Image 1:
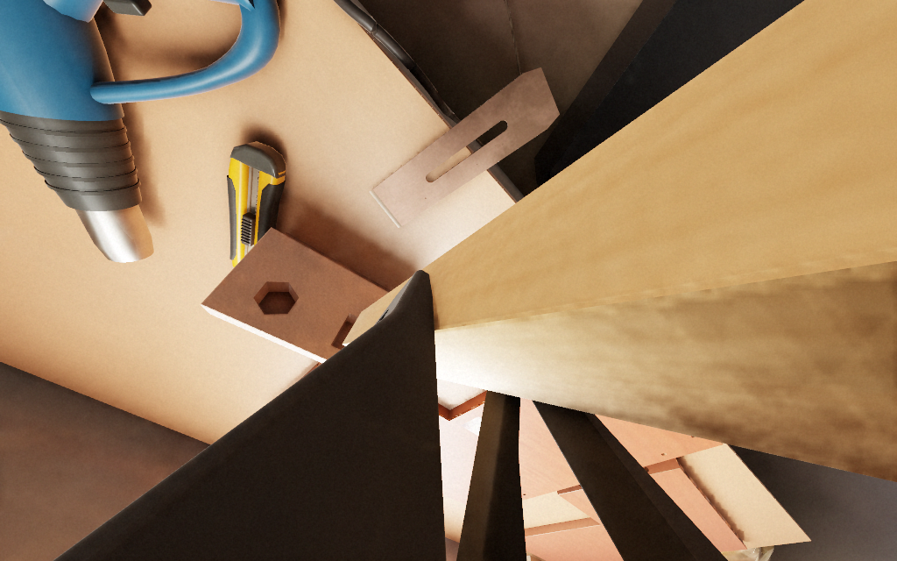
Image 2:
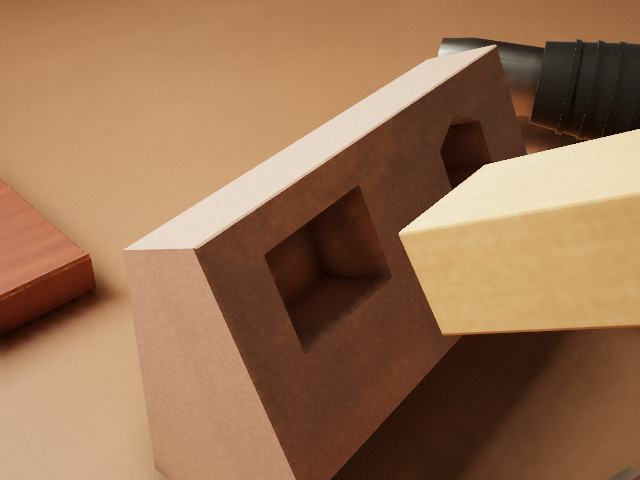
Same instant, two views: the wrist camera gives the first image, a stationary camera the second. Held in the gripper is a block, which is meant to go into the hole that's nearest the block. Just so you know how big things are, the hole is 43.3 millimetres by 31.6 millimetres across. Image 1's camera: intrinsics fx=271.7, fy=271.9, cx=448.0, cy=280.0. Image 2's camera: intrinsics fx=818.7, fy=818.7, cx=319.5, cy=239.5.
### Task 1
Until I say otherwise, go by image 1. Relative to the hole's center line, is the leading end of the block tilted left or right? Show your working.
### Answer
Leading end at x=375, y=339
50 mm back along its center line: x=393, y=336
If it were straight, that would be at x=397, y=327
The difference has a component of 2.5 px left
At about 1.65 px/mm, that's 2.5 / 1.65 = 1.5 mm
Its back end leans asin(1.5 / 50) = 2° that way, so its leading end points right
Answer: Right
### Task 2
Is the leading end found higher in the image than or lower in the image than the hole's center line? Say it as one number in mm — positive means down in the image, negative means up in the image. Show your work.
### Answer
Leading end at x=375, y=339, hole at x=362, y=339
Gap along the axis ≈ 48.1 mm
Pushed straight in, it lands at x=361, y=347
Its miss has a component of 8.3 px down in the image
Scale that way ≈ 1.15 px/mm
Offset = 8.3 / 1.15 = 7.2 mm
Answer: 7.2
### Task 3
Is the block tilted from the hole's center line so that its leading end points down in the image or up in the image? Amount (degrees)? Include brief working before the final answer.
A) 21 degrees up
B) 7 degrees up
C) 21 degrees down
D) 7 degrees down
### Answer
Leading end at x=375, y=339
50 mm back along its center line: x=393, y=336
If it were straight, that would be at x=397, y=327
The difference has a component of 9.9 px down in the image
At about 1.7 px/mm, that's 9.9 / 1.7 = 5.8 mm
Its back end leans asin(5.8 / 50) = 7° that way, so its leading end points up in the image
Answer: B
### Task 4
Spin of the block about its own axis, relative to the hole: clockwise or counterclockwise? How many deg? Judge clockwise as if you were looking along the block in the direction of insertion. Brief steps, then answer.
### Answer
Across its leading end, its midline runs from x=366, y=356 to x=384, y=323
Matched to the hole, that would run from x=366, y=356 to x=383, y=323
So it's rolled about 1° clockwise
Answer: Clockwise, 1 degree
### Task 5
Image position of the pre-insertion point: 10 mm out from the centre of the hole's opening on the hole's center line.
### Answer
x=365, y=337
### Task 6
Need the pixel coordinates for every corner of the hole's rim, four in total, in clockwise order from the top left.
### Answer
x=349, y=312, x=391, y=334, x=376, y=366, x=330, y=345
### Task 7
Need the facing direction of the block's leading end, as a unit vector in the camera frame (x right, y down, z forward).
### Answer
[-0.45, 0.22, 0.87]
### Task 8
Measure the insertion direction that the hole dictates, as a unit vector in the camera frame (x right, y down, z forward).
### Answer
[-0.48, 0.33, 0.82]
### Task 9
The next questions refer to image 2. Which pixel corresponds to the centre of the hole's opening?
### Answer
x=333, y=266
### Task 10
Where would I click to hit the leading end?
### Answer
x=463, y=246
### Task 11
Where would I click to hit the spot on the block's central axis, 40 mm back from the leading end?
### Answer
x=619, y=224
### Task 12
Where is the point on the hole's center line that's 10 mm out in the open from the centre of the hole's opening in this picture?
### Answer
x=359, y=266
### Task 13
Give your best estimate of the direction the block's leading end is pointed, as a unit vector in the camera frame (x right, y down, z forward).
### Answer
[-0.66, 0.12, 0.74]
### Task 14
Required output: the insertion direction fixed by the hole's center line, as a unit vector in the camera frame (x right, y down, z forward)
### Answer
[-0.72, 0.02, 0.70]
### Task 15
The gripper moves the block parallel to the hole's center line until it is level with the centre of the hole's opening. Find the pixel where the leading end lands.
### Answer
x=320, y=249
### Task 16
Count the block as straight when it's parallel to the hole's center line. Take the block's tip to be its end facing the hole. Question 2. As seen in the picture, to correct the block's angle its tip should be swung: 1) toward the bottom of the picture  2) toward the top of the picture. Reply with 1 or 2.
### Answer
2
